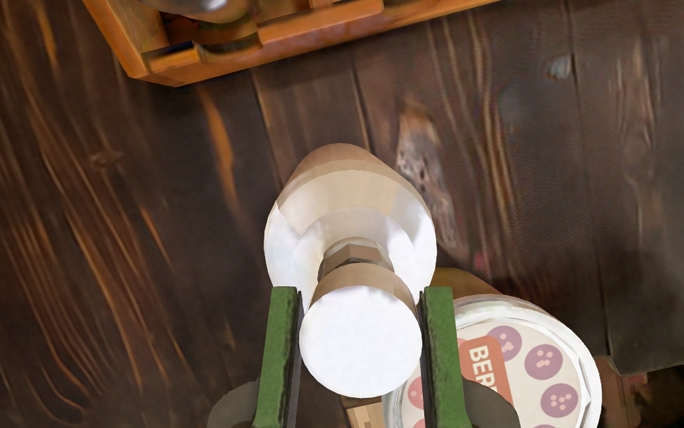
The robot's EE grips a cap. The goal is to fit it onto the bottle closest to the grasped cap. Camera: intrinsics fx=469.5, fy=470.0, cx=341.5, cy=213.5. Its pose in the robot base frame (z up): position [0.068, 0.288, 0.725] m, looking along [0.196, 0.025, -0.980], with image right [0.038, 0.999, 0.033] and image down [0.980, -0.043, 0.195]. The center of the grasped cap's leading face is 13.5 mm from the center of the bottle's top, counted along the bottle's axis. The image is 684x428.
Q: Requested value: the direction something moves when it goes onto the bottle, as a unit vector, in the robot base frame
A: [0.00, 0.00, -1.00]

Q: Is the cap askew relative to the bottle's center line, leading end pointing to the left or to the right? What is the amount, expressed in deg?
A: Right, 6.4°

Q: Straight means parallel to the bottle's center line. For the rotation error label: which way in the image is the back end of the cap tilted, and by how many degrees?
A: Left, 6.4°

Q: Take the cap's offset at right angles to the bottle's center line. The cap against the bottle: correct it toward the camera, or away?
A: toward the camera

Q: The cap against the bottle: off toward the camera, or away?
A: away

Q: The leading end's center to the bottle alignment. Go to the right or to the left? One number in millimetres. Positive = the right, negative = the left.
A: 0.2

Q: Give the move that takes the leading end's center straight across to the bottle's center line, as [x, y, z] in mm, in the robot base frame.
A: [-0.6, 0.2, 0.0]

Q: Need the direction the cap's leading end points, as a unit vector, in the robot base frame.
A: [-0.03, 0.11, -0.99]
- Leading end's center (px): [362, 313]
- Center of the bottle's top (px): [359, 295]
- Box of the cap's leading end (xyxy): [309, 262, 416, 362]
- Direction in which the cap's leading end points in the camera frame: [0.08, -0.22, 0.97]
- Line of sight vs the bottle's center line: 21.5°
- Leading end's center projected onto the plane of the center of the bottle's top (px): [359, 297]
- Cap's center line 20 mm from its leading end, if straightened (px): [367, 344]
